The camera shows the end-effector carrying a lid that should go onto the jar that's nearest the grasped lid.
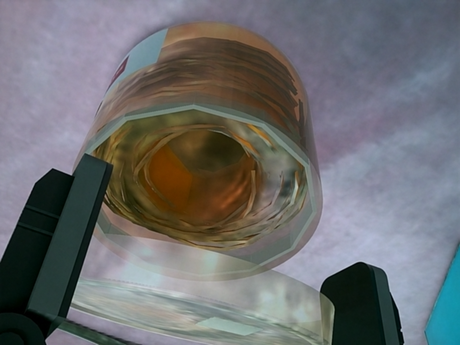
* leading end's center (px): (187, 286)
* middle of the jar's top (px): (197, 205)
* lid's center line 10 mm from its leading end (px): (179, 320)
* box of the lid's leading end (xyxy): [40, 232, 334, 322]
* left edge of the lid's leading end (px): (45, 255)
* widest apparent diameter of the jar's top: 237 px
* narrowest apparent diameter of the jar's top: 165 px
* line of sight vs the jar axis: 46 degrees
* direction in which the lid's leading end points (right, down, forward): [0.19, -0.88, 0.44]
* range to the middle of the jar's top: 15.8 cm
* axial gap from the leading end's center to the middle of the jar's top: 27 mm
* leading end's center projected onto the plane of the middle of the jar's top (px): (196, 220)
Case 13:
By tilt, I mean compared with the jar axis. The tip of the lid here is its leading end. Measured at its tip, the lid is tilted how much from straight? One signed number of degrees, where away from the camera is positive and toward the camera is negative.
-23°
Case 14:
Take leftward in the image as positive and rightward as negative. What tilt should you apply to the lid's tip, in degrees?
5°
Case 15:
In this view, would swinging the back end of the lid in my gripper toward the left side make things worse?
Yes
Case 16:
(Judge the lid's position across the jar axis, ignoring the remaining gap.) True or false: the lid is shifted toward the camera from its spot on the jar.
False
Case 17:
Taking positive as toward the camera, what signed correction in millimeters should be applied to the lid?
+7 mm
